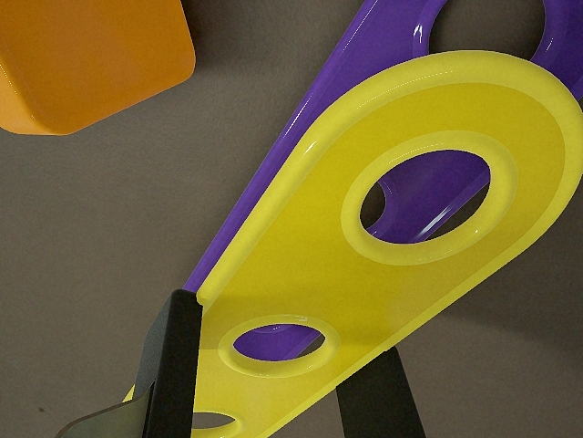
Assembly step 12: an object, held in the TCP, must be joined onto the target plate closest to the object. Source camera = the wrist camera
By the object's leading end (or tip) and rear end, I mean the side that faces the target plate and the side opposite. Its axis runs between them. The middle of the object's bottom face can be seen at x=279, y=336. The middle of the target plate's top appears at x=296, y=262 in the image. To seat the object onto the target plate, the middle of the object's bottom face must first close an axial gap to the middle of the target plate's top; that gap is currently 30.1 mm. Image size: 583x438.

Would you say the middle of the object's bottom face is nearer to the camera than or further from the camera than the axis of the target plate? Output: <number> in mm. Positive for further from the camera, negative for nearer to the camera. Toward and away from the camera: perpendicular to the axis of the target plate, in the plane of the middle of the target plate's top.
-0.6
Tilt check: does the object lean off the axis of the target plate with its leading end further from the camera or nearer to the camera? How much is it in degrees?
Nearer, 7°
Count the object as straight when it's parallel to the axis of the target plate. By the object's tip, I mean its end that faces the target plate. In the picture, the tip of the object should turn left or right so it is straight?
right
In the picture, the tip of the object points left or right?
left
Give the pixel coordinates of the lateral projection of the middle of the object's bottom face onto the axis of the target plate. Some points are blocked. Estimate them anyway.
x=280, y=338
